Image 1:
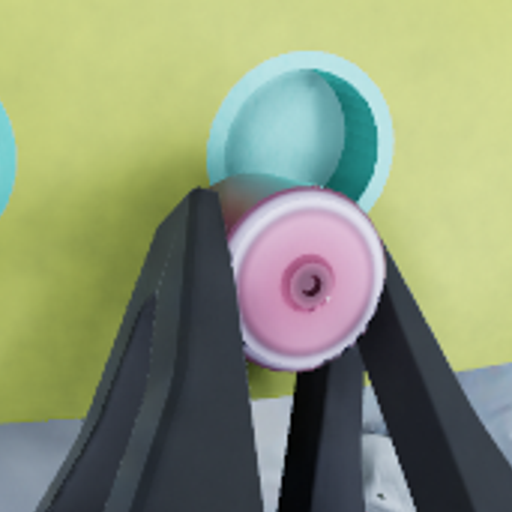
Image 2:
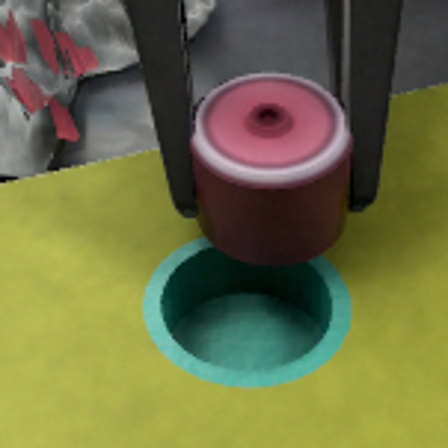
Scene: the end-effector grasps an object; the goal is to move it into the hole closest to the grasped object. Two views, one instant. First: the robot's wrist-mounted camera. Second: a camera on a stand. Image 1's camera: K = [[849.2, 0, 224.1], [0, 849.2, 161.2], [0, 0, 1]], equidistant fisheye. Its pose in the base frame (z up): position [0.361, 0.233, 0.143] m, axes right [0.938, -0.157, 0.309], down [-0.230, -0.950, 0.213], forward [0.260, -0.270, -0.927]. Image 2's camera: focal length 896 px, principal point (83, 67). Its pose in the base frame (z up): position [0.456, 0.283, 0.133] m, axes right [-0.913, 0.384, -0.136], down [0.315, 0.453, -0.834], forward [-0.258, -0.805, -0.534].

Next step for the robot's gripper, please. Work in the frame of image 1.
Swing the object's tail end 2.3 degrees to the left and 7.2 degrees toward the bottom of the picture, pivoting on its leading end. Move the object 10 mm to the right and 14 mm toward the top of the picture. Then guide it straight in.

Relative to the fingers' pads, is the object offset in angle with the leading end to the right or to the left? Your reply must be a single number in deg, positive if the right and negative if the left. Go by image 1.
+0.1
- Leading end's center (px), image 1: (251, 255)
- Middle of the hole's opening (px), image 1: (304, 152)
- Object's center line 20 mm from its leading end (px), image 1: (307, 283)
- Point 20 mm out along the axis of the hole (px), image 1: (362, 182)
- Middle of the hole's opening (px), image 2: (245, 301)
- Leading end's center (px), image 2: (270, 204)
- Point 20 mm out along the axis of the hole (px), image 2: (239, 206)
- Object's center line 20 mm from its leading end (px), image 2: (268, 120)
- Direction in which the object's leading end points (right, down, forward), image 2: [0.14, 0.76, 0.64]
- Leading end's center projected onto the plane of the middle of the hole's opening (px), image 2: (270, 225)
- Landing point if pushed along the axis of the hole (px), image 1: (241, 246)
